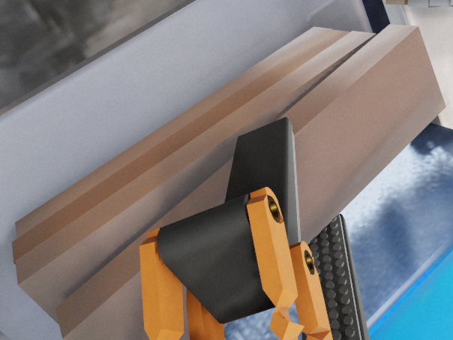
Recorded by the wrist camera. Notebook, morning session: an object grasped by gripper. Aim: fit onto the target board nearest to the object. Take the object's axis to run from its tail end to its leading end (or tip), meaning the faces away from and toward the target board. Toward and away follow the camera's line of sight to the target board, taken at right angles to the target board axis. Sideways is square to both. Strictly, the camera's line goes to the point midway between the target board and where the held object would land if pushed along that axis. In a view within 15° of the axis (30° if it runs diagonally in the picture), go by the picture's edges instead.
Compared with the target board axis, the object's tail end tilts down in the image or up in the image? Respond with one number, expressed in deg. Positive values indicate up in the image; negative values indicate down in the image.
1
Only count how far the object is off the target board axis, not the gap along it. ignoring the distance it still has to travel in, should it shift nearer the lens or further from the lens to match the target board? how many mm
nearer the lens, 6.4 mm
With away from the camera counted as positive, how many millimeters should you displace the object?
-6.4 mm
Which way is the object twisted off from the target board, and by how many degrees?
Counterclockwise, 4°
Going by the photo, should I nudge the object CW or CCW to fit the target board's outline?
Nudge it 4° CW.
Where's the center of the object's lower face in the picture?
[272, 183]
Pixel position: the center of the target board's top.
[248, 180]
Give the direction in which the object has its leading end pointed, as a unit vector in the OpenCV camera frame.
[-0.54, -0.22, 0.81]
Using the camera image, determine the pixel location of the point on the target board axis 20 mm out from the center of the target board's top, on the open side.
[271, 197]
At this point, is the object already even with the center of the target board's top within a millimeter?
no
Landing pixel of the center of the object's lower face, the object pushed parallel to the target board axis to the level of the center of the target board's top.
[264, 178]
